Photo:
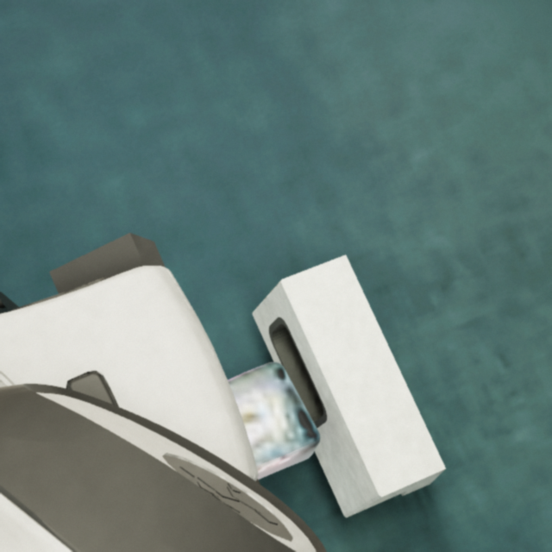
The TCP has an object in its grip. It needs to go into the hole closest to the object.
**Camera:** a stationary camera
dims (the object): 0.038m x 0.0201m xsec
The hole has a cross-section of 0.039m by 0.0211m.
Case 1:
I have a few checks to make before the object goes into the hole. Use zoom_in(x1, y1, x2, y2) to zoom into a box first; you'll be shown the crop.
zoom_in(170, 270, 440, 540)
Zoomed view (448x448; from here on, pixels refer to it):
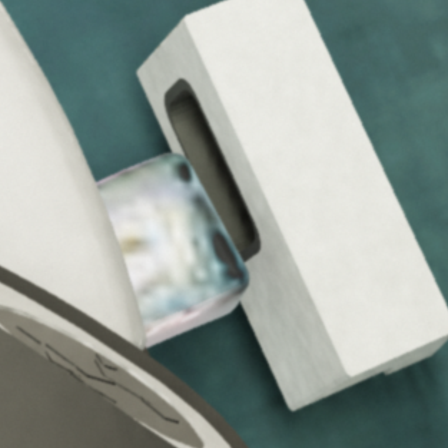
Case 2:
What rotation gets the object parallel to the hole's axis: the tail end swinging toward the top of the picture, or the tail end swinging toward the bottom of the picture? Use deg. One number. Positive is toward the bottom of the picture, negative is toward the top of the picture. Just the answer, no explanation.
0
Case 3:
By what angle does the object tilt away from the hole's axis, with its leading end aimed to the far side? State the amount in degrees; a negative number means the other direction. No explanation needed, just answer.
1
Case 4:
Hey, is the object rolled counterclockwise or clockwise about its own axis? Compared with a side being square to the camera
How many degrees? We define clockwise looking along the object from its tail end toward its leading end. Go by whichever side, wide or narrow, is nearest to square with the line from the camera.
counterclockwise, 17 deg
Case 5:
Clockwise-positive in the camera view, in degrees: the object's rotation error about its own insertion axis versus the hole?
-11°
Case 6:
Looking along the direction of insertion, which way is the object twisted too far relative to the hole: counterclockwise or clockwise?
counterclockwise
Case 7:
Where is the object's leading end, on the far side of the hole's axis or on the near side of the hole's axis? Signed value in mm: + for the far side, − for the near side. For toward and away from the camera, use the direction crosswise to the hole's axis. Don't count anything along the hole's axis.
-6
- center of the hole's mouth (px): [211, 171]
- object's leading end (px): [213, 225]
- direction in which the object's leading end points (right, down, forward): [0.87, -0.34, 0.36]
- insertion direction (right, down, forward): [0.87, -0.33, 0.35]
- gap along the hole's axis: 6 mm
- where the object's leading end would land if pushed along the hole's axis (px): [238, 215]
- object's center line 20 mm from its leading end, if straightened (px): [137, 257]
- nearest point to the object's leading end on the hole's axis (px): [187, 181]
